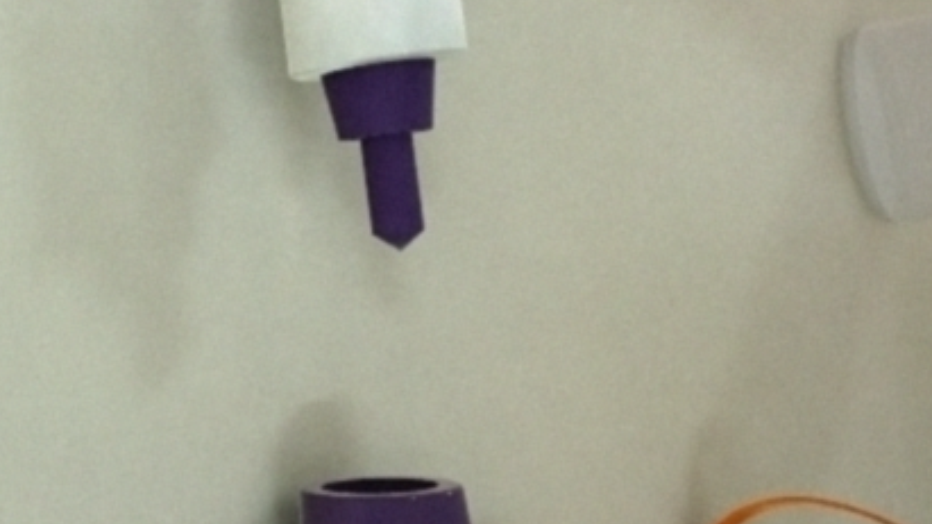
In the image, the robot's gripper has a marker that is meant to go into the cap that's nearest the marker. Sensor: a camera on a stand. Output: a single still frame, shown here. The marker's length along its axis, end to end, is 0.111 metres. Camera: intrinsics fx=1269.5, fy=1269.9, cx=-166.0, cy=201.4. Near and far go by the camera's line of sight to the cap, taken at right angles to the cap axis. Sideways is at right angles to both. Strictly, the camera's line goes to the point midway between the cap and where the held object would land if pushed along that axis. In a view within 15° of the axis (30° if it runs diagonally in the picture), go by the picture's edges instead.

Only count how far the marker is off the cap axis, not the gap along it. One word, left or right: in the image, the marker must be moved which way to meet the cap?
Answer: left
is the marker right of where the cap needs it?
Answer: yes
